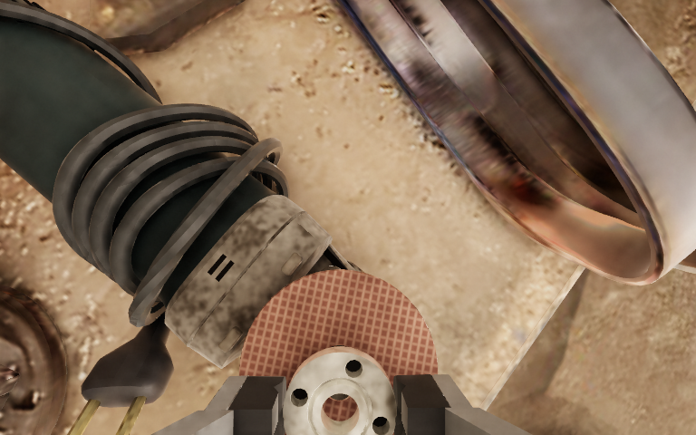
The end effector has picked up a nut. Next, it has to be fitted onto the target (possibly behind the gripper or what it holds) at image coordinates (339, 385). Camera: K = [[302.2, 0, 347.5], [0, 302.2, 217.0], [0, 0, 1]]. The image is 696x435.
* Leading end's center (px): (340, 402)
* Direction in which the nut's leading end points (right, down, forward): [-0.02, 0.10, 0.99]
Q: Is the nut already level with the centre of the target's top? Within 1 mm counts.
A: Yes
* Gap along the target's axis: 0.7 mm
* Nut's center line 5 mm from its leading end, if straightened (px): (340, 411)
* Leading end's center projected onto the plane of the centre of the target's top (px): (340, 400)
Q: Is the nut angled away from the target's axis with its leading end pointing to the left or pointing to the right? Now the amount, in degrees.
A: 0°
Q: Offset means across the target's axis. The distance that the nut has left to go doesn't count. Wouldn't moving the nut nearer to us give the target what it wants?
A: Yes
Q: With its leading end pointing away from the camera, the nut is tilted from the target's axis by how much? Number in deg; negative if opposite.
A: -1
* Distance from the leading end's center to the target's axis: 4.0 mm
